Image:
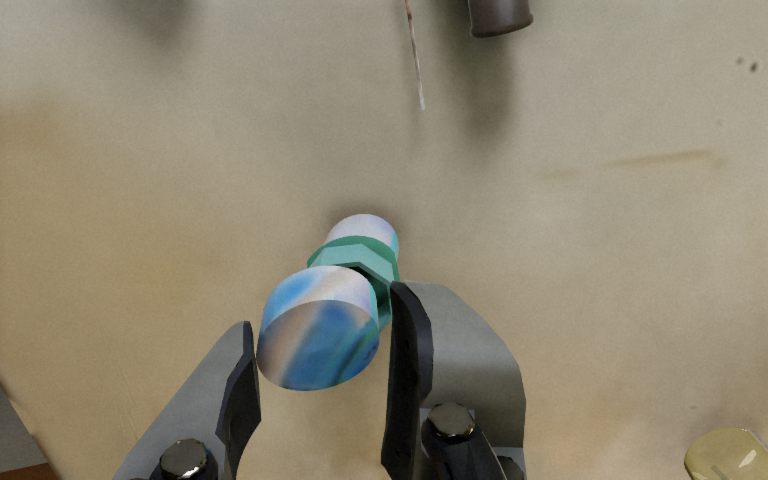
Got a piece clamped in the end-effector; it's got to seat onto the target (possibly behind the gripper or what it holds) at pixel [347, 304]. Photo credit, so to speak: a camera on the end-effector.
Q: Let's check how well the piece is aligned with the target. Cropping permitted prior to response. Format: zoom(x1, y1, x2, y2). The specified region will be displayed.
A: zoom(210, 190, 480, 460)
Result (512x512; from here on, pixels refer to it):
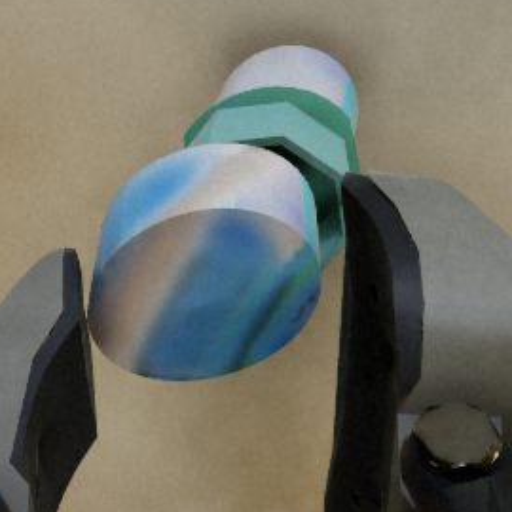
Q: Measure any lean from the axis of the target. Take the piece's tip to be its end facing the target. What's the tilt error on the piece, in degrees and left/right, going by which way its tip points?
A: 10° left
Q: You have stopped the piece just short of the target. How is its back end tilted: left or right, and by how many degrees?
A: Right, 10°
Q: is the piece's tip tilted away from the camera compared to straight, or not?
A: no
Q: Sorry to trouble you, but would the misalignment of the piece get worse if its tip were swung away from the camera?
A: No
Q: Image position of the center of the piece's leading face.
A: (208, 230)
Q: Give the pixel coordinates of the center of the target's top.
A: (261, 217)
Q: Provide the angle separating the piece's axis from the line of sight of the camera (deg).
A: 43°
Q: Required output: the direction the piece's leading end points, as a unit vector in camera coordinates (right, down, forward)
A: [-0.11, -0.58, 0.81]
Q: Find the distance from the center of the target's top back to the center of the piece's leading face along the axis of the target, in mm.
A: 4.6 mm
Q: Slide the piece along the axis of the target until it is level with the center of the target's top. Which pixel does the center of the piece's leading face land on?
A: (212, 212)
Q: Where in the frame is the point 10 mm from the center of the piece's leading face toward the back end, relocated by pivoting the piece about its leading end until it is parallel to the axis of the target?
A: (198, 270)
